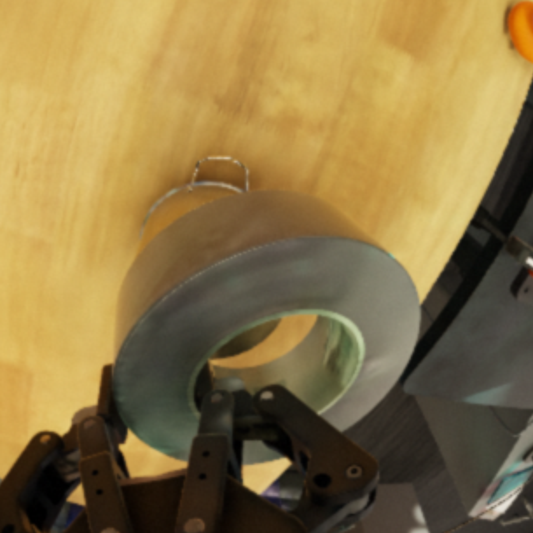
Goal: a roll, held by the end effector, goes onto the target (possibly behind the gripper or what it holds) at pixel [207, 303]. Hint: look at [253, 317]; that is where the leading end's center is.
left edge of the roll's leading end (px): [117, 339]
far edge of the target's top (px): [213, 361]
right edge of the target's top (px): [288, 296]
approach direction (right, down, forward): [0.03, -0.38, 0.93]
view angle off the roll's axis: 42°
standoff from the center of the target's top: 16.2 mm
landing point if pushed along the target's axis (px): [250, 299]
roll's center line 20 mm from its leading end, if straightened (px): [257, 342]
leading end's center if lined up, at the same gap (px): [207, 322]

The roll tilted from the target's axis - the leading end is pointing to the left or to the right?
left

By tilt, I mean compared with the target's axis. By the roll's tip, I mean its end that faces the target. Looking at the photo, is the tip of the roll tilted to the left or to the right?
To the left.
